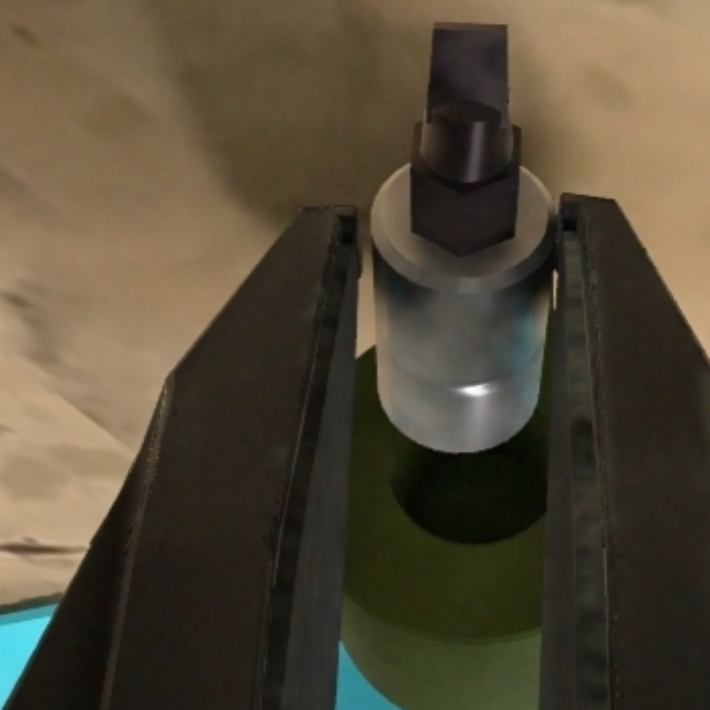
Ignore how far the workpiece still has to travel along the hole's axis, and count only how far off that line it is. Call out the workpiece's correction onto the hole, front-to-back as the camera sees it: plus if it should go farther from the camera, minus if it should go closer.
+5.0 mm

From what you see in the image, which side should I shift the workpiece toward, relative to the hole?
The right

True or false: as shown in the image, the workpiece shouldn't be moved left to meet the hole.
True

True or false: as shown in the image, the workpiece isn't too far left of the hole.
False

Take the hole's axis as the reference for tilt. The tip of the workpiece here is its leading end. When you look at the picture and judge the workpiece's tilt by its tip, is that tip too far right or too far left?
The tip is too far left.

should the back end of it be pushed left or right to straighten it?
left
